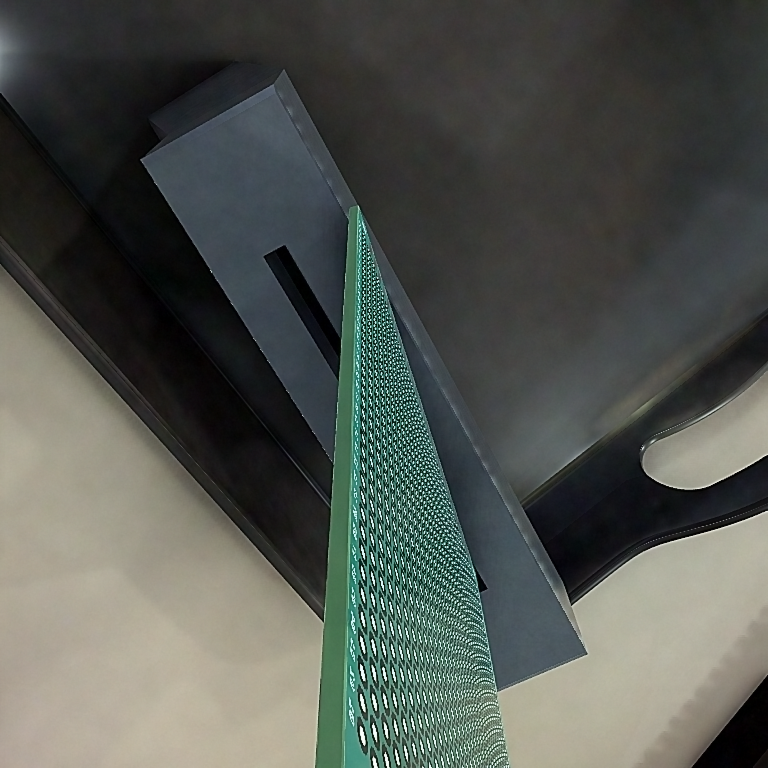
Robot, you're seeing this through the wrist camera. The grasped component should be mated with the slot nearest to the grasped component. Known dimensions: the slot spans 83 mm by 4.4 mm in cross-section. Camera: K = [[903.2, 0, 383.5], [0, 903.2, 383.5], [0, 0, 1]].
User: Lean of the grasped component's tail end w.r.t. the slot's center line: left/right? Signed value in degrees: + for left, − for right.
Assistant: +1
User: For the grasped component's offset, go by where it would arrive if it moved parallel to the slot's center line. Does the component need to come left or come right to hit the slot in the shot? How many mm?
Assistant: Left, 6.8 mm
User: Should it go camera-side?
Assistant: No.
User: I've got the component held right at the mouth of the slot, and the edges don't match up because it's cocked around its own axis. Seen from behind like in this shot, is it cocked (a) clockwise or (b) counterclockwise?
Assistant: a
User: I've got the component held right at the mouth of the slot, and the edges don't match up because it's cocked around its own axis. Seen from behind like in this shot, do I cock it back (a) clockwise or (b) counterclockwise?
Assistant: b
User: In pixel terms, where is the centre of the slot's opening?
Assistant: (385, 437)
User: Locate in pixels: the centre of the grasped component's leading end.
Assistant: (418, 408)
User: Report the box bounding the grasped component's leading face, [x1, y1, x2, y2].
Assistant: [349, 205, 475, 576]
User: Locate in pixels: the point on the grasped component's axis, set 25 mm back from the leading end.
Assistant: (427, 478)
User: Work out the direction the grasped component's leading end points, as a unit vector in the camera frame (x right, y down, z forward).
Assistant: [-0.02, -0.42, 0.91]
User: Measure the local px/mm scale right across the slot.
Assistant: 5.3
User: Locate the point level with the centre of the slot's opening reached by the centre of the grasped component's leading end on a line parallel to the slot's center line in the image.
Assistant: (418, 408)
